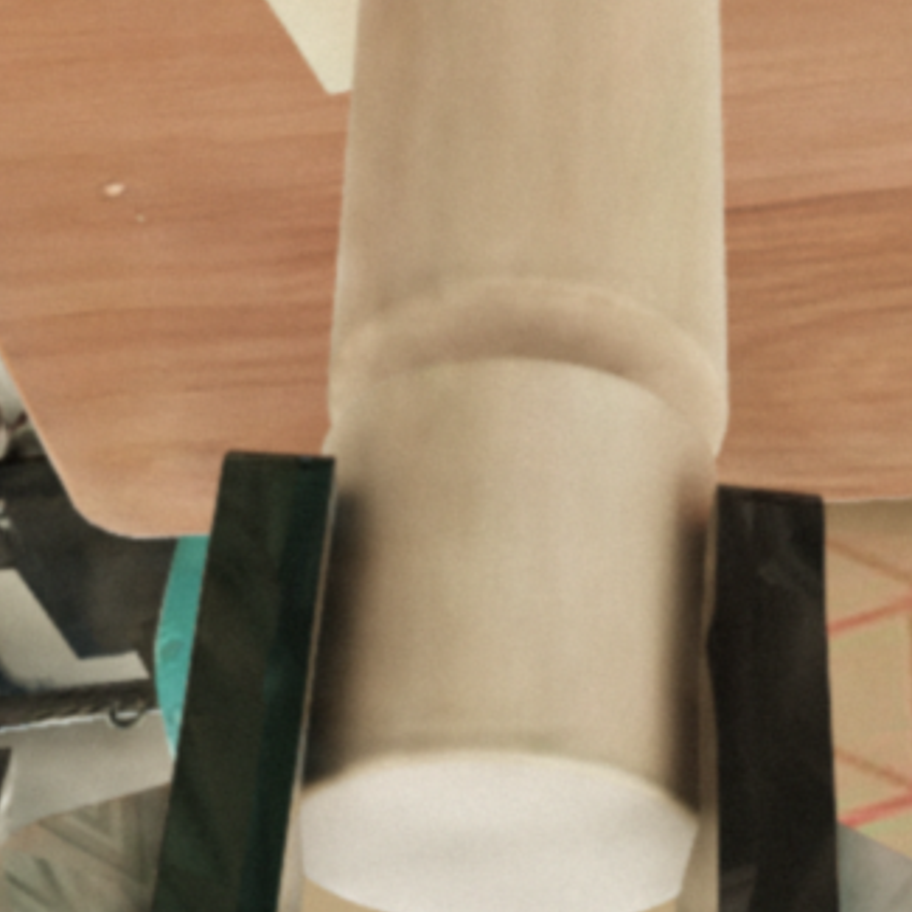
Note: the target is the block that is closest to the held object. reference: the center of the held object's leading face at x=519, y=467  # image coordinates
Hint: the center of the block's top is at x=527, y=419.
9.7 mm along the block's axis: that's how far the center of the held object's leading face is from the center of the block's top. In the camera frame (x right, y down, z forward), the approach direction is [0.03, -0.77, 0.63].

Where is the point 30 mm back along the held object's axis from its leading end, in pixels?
x=494, y=851
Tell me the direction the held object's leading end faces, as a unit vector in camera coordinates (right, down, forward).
[0.04, -0.83, 0.56]
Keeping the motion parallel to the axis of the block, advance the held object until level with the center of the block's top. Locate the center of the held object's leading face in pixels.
x=526, y=367
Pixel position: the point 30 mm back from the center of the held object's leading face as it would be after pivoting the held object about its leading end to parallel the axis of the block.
x=497, y=832
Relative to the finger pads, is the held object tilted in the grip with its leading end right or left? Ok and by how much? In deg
0°
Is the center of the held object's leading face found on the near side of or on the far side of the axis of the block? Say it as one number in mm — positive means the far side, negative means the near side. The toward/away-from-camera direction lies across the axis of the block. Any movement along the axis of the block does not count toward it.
-6
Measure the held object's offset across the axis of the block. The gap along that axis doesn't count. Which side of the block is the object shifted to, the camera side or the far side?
The camera side, 6 mm.
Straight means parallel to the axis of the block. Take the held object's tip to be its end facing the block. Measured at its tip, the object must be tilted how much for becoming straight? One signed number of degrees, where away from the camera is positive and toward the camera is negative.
+5°
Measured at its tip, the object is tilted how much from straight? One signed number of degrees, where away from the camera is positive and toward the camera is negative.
-5°
